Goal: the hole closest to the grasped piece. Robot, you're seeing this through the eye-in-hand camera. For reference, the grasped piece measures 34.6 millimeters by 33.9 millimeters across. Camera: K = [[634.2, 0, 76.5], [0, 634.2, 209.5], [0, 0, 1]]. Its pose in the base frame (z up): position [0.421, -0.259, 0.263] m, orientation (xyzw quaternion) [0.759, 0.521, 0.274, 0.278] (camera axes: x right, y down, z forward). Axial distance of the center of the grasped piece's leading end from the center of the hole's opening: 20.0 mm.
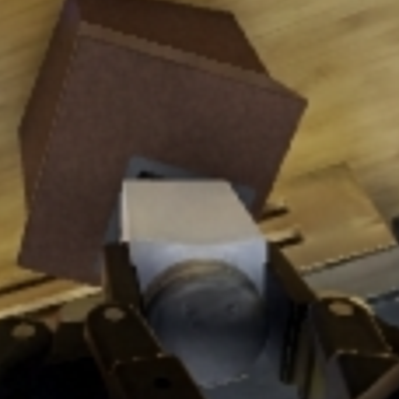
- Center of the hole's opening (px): (173, 232)
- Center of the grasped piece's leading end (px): (172, 229)
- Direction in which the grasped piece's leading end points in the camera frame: [0.02, -0.34, 0.94]
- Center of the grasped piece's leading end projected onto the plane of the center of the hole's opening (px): (165, 207)
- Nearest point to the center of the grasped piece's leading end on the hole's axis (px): (180, 255)

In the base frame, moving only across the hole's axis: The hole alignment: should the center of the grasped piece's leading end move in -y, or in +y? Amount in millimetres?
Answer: -y, 0.1 mm

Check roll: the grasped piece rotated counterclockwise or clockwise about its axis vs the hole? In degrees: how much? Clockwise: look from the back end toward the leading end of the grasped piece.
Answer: Counterclockwise, 16.1 deg

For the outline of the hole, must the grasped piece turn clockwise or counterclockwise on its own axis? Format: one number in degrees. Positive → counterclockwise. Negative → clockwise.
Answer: -16.1

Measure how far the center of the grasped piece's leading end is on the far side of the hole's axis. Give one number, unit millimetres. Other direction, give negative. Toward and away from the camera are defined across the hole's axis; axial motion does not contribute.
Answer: -10.2

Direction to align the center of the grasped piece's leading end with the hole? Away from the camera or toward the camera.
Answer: Away

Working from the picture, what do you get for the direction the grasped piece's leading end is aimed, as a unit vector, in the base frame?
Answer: [0.46, 0.00, -0.89]

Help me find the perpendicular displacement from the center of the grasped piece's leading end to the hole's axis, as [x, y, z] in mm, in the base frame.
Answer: [9.2, -0.1, 4.4]
